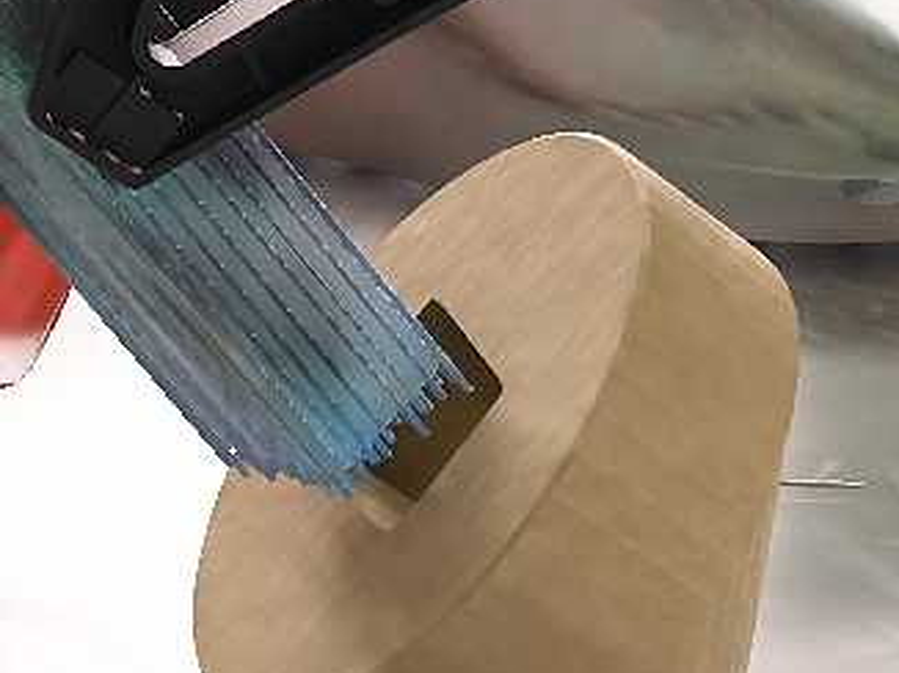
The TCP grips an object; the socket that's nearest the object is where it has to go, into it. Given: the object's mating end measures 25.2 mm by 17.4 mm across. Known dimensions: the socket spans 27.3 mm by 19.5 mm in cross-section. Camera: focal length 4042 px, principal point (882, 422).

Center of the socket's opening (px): (409, 415)
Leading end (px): (355, 434)
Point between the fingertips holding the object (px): (69, 89)
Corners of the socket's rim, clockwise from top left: (433, 293), (507, 388), (384, 543), (316, 440)
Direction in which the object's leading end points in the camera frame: [0.51, 0.69, 0.51]
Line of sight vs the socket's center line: 64.9°
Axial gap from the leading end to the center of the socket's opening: 3.4 mm
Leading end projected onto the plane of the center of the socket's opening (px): (380, 452)
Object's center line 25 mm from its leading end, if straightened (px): (159, 302)
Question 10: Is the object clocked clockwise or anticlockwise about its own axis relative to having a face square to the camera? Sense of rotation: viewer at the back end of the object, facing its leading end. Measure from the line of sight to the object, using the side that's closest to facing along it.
Anticlockwise
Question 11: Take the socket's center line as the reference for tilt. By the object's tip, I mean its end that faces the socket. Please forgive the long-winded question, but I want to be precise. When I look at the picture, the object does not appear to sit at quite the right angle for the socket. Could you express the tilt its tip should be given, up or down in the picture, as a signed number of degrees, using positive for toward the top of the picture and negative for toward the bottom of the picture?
+14.5°
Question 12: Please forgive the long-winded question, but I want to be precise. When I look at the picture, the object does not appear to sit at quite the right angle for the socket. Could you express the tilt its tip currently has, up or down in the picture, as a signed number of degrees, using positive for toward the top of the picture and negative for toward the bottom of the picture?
-14.5°
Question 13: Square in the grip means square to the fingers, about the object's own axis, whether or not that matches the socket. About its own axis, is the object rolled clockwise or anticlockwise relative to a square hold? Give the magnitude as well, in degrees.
22.9° anticlockwise
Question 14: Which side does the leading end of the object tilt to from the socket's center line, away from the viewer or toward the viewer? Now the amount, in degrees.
2.3° away
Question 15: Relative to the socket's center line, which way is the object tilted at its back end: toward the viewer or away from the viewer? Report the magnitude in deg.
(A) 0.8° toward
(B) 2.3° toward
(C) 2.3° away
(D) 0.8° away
B
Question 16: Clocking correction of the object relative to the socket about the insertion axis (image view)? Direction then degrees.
CW 21.2 deg
